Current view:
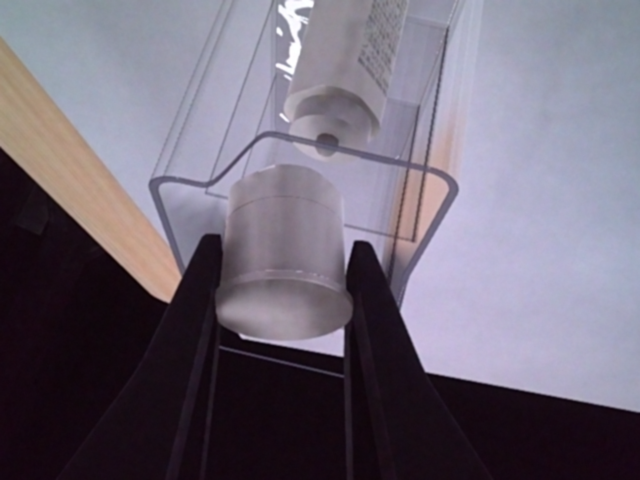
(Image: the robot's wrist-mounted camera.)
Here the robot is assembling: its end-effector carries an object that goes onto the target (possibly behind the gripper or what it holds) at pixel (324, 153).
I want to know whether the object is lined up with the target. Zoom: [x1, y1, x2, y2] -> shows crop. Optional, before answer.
[140, 60, 420, 340]
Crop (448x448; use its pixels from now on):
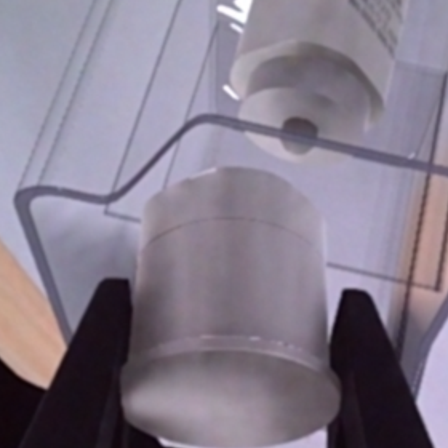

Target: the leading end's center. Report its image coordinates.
(233, 225)

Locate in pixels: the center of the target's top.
(294, 149)

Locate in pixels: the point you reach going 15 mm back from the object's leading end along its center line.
(230, 322)

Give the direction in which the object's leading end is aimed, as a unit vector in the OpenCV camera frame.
[0.00, -0.84, 0.54]

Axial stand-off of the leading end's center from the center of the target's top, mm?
19.1 mm

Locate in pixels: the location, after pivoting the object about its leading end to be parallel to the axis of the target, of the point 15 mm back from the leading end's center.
(205, 327)

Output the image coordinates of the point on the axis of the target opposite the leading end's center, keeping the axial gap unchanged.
(265, 261)

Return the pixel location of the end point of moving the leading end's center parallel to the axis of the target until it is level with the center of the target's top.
(266, 109)

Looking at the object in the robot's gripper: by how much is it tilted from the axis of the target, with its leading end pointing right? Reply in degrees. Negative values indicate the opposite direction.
-11

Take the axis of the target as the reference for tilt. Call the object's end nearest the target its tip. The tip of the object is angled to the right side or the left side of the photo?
It is angled to the left side.

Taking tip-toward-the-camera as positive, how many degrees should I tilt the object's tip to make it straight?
9 degrees

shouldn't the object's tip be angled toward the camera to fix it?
yes

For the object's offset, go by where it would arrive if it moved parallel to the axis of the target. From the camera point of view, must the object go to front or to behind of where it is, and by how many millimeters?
To behind, 7.9 mm

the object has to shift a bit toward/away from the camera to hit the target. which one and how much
away, 7.9 mm

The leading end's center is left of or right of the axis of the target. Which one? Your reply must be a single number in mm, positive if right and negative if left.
-5.5

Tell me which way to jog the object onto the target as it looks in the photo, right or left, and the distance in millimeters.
Right, 5.5 millimeters
